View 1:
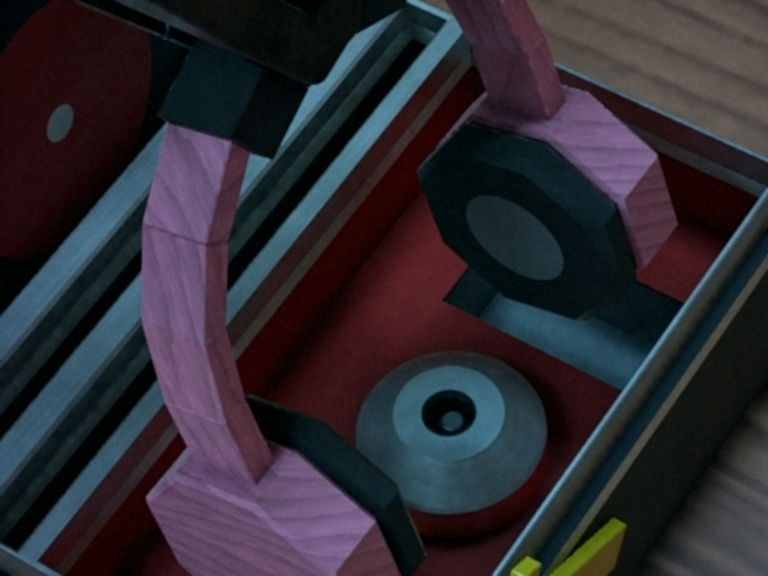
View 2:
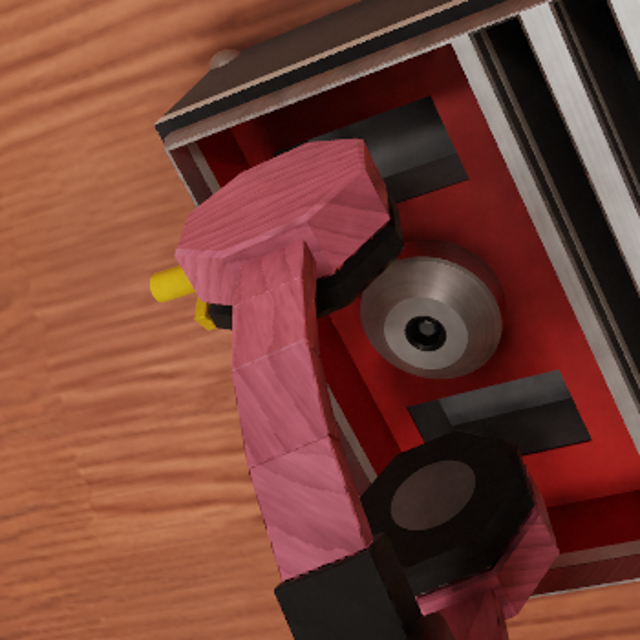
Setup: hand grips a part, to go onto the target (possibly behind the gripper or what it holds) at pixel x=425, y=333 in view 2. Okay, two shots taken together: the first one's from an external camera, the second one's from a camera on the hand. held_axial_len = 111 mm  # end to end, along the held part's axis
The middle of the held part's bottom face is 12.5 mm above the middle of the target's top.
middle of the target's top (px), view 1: [448, 413]
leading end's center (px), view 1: [452, 432]
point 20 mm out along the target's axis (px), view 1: [442, 357]
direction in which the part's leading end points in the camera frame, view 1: [0.28, 0.68, 0.68]
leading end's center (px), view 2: [372, 339]
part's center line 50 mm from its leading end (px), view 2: [380, 466]
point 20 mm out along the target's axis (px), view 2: [411, 381]
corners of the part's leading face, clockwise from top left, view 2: [234, 174], [315, 137], [496, 487], [422, 516]
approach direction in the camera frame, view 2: [0.24, -0.38, 0.89]
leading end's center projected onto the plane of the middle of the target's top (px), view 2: [383, 311]
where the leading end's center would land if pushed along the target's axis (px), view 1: [456, 466]
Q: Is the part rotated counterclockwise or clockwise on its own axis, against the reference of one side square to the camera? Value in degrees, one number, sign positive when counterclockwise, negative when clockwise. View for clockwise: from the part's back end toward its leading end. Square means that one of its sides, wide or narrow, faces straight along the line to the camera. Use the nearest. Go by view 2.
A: 21.8
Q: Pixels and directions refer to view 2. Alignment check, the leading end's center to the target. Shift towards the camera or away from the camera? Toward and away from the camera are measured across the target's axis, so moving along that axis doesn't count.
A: away
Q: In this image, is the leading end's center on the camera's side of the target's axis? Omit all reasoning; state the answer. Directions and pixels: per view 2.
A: yes
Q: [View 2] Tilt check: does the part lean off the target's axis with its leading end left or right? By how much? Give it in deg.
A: left, 12.7°
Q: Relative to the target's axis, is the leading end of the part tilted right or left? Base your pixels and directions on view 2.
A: left
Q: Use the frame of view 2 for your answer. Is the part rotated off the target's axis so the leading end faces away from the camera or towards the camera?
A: away
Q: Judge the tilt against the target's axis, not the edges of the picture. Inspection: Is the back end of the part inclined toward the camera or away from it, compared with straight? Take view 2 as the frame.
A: The back end is inclined 8.6° toward the camera.
